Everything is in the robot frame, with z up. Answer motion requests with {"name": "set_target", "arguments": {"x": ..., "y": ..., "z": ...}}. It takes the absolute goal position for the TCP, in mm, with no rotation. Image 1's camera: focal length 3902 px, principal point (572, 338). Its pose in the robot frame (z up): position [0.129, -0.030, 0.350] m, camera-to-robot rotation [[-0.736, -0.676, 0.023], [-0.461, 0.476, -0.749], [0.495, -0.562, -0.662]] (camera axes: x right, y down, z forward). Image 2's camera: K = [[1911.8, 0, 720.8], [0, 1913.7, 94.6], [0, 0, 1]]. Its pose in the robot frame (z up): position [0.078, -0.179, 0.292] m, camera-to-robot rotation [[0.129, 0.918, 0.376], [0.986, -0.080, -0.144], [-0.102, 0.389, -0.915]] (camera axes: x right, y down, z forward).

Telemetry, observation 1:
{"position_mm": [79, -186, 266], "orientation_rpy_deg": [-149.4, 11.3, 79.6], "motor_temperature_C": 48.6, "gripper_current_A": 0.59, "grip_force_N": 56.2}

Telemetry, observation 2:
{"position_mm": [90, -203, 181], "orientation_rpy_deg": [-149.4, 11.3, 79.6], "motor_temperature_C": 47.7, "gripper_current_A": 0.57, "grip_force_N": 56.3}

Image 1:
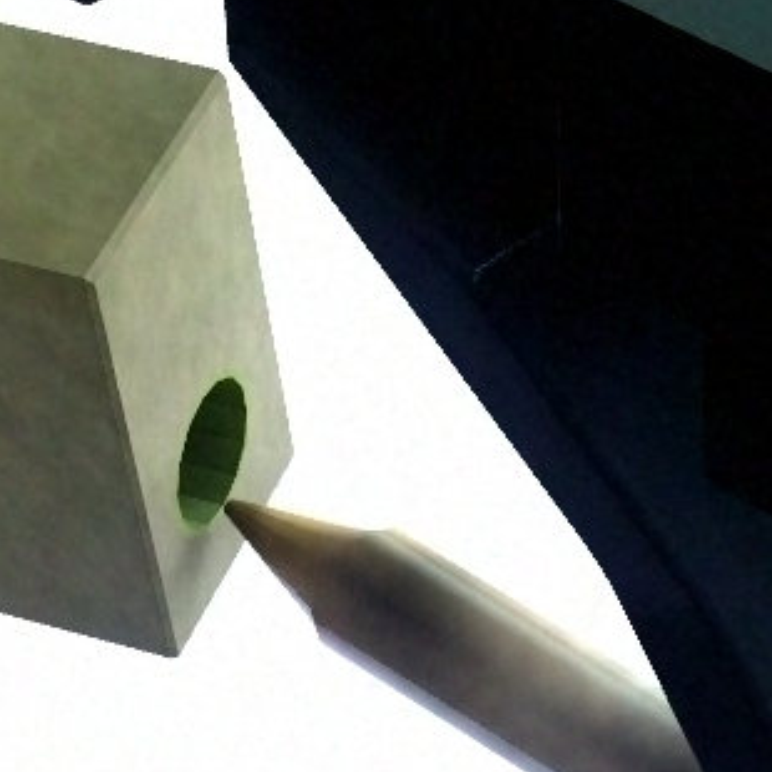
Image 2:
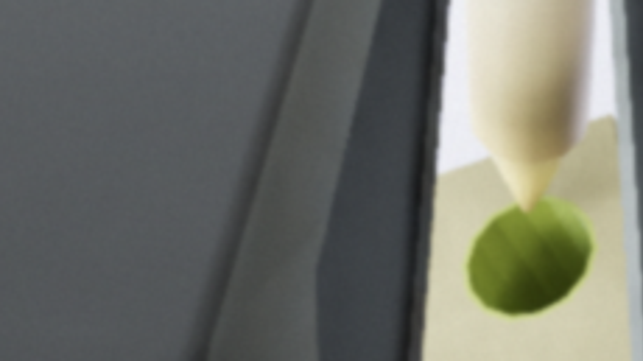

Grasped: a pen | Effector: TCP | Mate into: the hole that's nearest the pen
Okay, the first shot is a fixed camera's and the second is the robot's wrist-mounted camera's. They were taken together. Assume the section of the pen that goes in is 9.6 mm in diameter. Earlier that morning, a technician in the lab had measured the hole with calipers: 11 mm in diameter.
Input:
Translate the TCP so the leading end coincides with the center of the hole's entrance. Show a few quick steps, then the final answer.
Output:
Now at [90, -203, 181]
Move by [3, 0, 3]
x: 90 + 3 = 93
y: -203 + 0 = -203
z: 181 + 3 = 184
=> {"name": "set_target", "arguments": {"x": 93, "y": -203, "z": 184}}
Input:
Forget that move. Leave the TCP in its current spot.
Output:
{"name": "set_target", "arguments": {"x": 90, "y": -203, "z": 181}}
